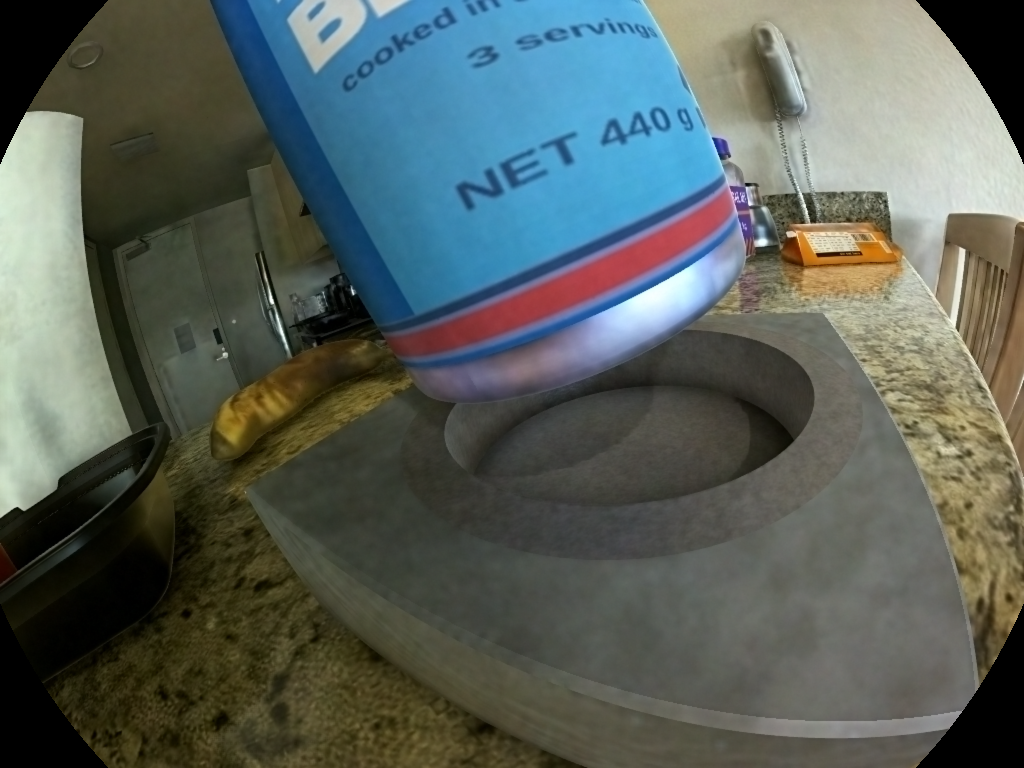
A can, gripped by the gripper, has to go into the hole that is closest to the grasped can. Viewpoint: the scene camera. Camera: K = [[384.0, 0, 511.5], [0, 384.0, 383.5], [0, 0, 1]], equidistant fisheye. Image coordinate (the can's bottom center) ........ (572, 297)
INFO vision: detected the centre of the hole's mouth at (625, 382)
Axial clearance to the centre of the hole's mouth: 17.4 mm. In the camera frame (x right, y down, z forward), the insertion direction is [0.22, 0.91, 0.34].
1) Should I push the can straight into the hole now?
No. Swing the can's top 12 degrees right and 9 degrees away from the camera, pivoting on its bottom. Shift the can 0.79 cm right and 0.71 cm toward the camera. Then slide it straight in.
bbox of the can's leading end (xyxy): [420, 233, 747, 409]
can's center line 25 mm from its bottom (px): (520, 186)
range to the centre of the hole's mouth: 7.8 cm
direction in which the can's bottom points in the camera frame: [0.44, 0.80, 0.41]
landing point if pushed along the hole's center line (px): (587, 375)
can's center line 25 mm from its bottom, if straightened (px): (547, 179)
